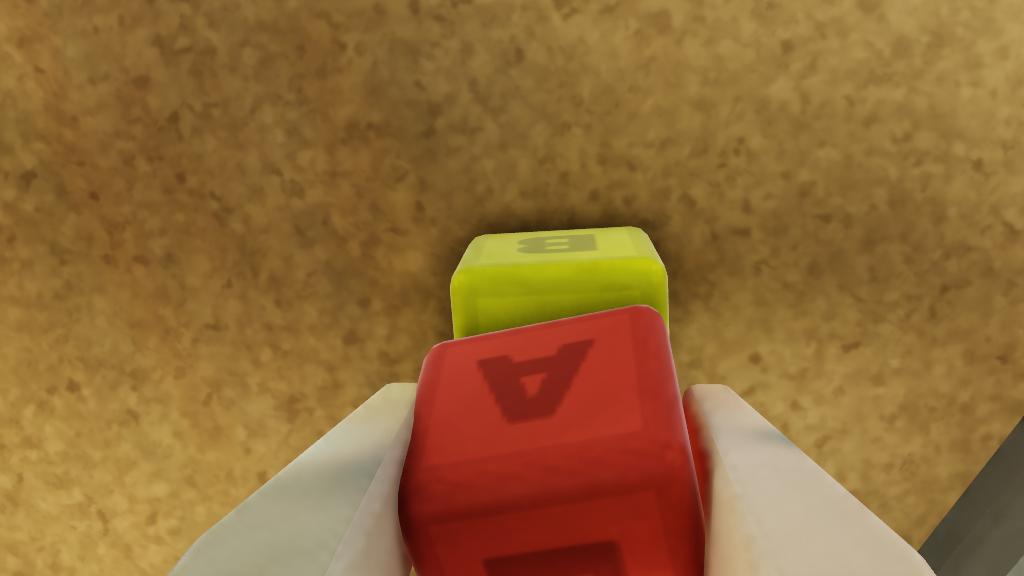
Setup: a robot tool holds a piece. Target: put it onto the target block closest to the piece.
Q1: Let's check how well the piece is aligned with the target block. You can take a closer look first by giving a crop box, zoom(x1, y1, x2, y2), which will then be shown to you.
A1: zoom(340, 16, 900, 576)
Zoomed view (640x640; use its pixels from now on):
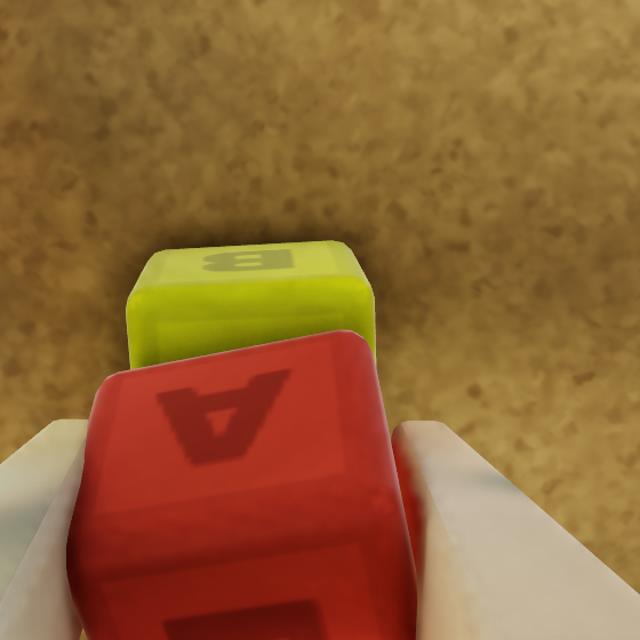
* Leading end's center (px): [256, 452]
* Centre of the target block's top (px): [254, 407]
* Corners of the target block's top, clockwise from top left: [128, 299], [369, 286], [374, 510], [147, 519]
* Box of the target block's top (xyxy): [128, 286, 374, 519]
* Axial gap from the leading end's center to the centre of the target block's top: 8.8 mm
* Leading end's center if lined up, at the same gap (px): [254, 429]
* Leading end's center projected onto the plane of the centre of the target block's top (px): [256, 429]
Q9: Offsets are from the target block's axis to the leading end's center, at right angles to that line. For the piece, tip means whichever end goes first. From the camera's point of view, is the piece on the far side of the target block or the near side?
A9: The far side
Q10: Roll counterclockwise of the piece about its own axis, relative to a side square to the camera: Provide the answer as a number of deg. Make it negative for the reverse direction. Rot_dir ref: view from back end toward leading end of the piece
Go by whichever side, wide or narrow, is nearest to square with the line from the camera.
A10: +13
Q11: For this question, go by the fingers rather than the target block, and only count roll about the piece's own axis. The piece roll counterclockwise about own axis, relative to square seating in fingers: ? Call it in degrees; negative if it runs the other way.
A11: +13
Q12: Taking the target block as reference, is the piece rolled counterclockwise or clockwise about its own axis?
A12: Counterclockwise
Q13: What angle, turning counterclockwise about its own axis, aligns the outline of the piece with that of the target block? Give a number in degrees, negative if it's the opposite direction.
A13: -10
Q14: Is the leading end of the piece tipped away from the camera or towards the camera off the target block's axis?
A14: Towards
